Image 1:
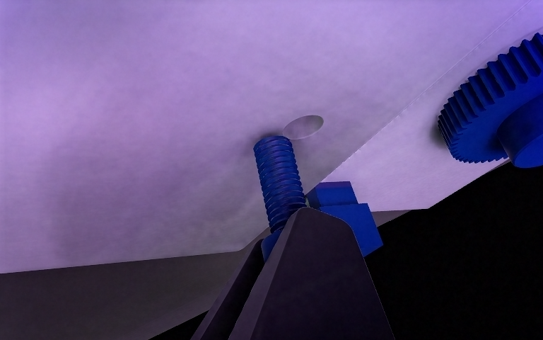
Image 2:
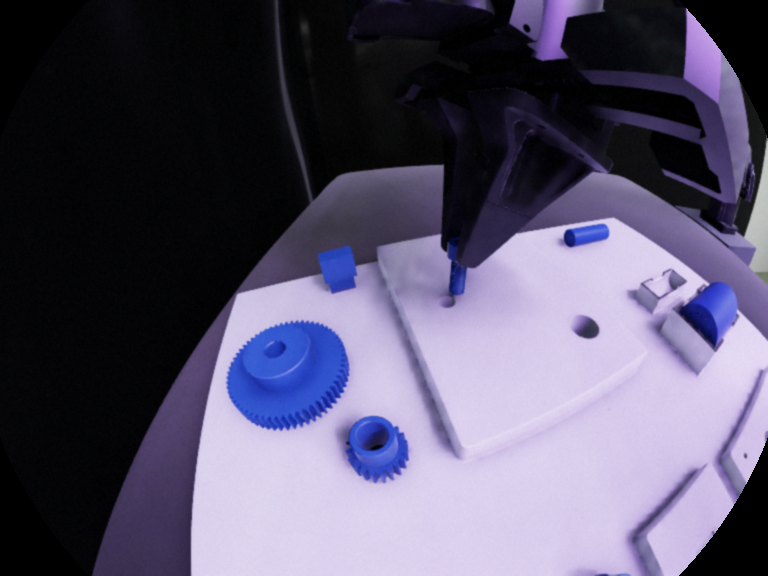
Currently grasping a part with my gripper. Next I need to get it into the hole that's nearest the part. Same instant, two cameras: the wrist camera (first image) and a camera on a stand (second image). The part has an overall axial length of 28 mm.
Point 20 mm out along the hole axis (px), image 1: [333, 212]

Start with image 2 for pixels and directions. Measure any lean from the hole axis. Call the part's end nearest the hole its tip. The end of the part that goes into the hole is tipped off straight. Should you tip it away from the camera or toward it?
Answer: away

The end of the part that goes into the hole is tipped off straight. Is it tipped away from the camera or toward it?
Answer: toward
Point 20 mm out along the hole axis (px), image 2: [447, 269]
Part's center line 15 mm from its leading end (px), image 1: [288, 211]
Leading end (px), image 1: [272, 145]

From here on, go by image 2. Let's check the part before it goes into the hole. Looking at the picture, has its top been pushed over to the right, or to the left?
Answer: Right

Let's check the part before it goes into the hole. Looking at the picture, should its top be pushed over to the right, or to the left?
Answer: Left
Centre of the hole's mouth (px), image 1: [303, 128]
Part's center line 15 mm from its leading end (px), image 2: [458, 266]
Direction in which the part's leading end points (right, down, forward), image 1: [-0.21, -0.88, 0.43]

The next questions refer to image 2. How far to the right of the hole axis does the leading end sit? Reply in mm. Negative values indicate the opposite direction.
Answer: 4.9
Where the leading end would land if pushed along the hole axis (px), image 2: [456, 295]
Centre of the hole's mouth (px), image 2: [446, 301]
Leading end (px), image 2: [456, 291]

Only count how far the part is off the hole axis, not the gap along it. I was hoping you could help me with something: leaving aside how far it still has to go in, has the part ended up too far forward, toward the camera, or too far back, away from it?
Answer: back

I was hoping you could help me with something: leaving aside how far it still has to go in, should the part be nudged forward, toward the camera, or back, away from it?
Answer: forward
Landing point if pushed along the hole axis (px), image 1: [269, 134]

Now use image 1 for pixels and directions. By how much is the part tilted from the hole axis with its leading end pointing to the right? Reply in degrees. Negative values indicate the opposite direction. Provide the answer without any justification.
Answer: 3

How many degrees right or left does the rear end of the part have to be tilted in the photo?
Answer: 3° right.
